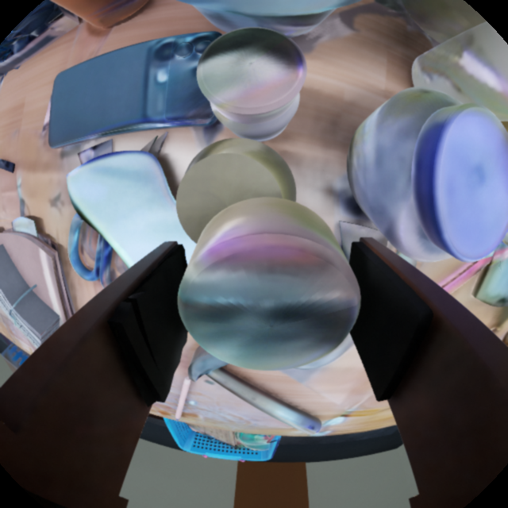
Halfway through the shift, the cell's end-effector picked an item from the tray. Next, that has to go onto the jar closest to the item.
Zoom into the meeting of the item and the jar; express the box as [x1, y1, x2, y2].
[90, 110, 380, 400]
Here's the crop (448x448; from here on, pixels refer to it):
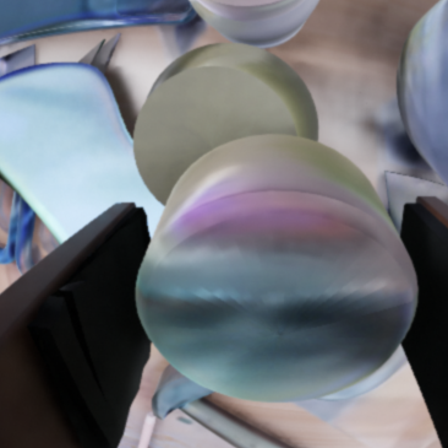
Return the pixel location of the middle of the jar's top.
(213, 148)
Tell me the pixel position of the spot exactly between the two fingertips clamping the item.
(277, 265)
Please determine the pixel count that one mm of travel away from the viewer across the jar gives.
4.3
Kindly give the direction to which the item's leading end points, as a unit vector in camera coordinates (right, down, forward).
[0.03, -0.53, 0.85]
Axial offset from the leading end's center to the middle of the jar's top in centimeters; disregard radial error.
Unclear when looking along the axis: about 1.10 to 2.20 cm. A look from the side would help.
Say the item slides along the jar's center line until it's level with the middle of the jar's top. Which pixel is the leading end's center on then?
(274, 224)
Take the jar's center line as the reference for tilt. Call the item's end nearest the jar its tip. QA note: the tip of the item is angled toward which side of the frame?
Left
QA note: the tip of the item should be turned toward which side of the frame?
Right
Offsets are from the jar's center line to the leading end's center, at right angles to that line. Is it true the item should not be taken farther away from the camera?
Yes
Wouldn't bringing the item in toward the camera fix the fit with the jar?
Yes
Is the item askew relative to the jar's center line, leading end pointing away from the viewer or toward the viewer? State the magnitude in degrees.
Toward, 10°
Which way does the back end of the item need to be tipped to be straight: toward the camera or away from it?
The back end needs to be tipped toward the camera.
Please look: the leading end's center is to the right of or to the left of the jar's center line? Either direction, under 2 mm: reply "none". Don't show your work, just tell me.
Right
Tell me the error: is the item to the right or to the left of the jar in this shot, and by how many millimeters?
To the right, 17.8 millimeters
